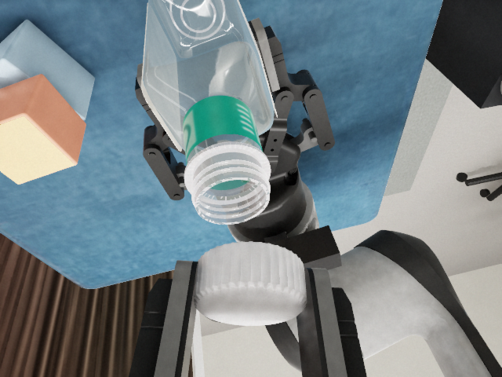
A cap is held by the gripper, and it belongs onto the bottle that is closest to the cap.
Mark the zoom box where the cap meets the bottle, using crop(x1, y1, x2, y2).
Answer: crop(160, 110, 390, 340)
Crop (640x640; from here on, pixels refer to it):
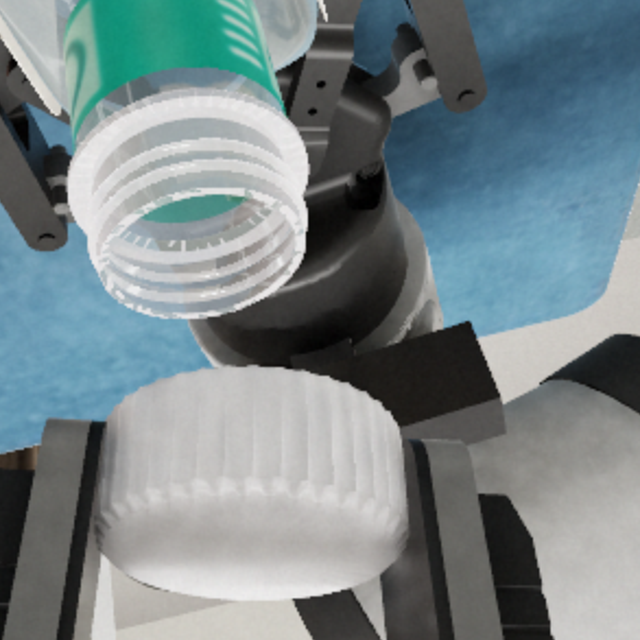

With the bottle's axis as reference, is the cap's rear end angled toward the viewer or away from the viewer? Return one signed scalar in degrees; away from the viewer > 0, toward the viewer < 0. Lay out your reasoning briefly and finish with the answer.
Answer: Leading end at [251, 440]
10 mm back along its center line: [249, 519]
If it were straight, that would be at [267, 518]
The difference has a component of 0.6 px toward the viewer
At about 3.2 px/mm, that's 0.6 / 3.2 = 0.2 mm
Its rear end leans asin(0.2 / 10) = 1° that way, so its leading end points away from the viewer
Final answer: -1

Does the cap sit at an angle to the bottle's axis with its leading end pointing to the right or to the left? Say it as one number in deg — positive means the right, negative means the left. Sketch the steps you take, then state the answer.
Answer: Leading end at [251, 440]
10 mm back along its center line: [249, 519]
If it were straight, that would be at [267, 518]
The difference has a component of 17.1 px to the left
At about 8.55 px/mm, that's 17.1 / 8.55 = 2.0 mm
Its rear end leans asin(2.0 / 10) = 12° that way, so its leading end points to the right
Final answer: 12
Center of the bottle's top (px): [203, 259]
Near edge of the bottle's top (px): [189, 190]
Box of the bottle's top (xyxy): [98, 188, 305, 319]
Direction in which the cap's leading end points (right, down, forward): [0.01, -0.76, 0.65]
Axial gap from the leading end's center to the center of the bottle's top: 29.0 mm
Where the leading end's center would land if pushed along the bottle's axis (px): [214, 258]
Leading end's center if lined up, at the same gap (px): [239, 442]
